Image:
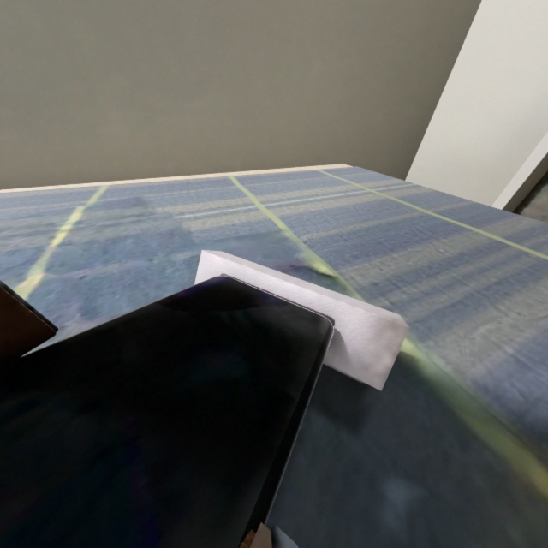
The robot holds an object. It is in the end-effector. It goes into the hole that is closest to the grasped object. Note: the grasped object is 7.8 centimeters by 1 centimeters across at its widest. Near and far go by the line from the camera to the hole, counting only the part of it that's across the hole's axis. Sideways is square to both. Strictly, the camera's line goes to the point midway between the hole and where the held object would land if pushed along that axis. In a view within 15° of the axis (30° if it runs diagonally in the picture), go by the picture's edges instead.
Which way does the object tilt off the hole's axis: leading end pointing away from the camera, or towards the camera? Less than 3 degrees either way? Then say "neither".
Towards
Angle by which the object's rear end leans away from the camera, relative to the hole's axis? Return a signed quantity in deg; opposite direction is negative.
11
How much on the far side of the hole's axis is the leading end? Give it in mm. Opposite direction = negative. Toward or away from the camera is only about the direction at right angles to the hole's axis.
-3.2
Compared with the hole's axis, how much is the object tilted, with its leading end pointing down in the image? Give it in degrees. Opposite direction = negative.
-10
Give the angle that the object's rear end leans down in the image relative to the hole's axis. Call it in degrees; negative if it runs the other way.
10
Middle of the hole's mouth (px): [268, 301]
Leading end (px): [271, 299]
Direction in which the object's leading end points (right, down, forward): [0.46, -0.29, 0.84]
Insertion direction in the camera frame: [0.39, -0.06, 0.92]
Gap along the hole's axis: 1.8 mm
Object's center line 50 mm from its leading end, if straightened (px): [215, 325]
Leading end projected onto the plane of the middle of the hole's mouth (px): [272, 299]
